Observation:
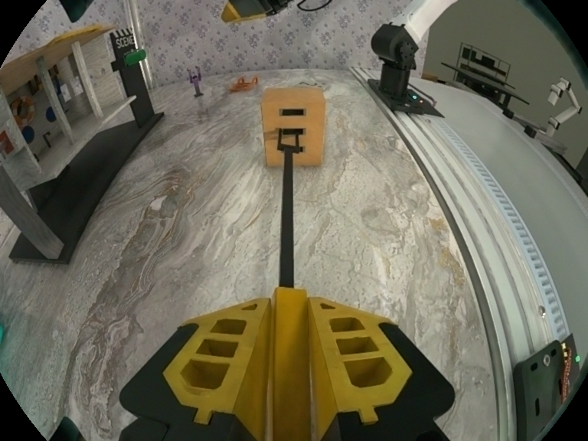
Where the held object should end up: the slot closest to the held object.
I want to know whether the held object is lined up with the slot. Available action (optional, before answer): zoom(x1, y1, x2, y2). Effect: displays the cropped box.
zoom(240, 90, 340, 190)
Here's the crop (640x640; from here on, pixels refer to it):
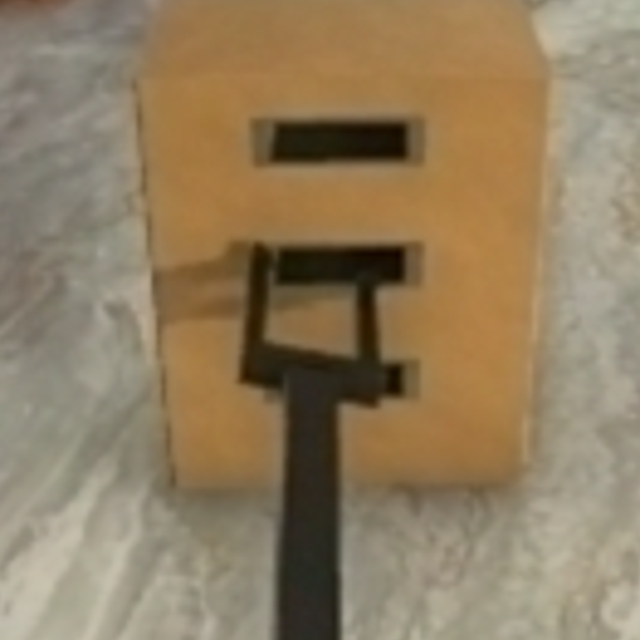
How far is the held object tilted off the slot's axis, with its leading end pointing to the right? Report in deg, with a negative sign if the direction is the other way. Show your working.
Leading end at (314, 268)
50 mm back along its center line: (310, 445)
If it were straight, that would be at (310, 449)
The difference has a component of 0.3 px to the left
At about 8.0 px/mm, that's 0.3 / 8.0 = 0.0 mm
Its rear end leans asin(0.0 / 50) = 0° that way
So: 0
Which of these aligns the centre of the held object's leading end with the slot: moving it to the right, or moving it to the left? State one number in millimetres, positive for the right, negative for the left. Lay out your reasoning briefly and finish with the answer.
Leading end at (314, 268), slot at (340, 265)
Gap along the axis ≈ 0.5 mm
Pushed straight in, it lands at (314, 266)
Its miss has a component of 26.0 px to the left
Scale that way ≈ 6.55 px/mm
Offset = 26.0 / 6.55 = 4.0 mm
So: +4.0
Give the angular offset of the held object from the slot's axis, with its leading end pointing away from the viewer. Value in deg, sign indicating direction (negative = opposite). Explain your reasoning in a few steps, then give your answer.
If it were straight, the held object would be seen about 27° from end-on
It's seen about 26° from end-on
Its rear end leans 27 - 26 = 1° toward the viewer, so its leading end points away from the viewer
So: +1
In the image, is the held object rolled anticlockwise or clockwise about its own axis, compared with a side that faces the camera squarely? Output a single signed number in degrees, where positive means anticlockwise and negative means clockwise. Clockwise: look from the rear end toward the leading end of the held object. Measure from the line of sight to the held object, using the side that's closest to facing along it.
-11
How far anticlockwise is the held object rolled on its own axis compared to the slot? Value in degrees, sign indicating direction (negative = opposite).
-13
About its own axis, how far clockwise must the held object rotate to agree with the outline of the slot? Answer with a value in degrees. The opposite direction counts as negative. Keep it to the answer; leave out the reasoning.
-13
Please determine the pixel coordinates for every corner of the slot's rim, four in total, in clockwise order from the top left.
(272, 248), (407, 246), (406, 284), (274, 285)
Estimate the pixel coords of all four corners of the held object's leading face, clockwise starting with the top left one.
(254, 239), (380, 264), (372, 296), (247, 272)
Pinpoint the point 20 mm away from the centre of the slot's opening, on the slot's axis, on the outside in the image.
(340, 329)
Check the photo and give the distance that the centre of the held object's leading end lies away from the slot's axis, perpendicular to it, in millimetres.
4.0
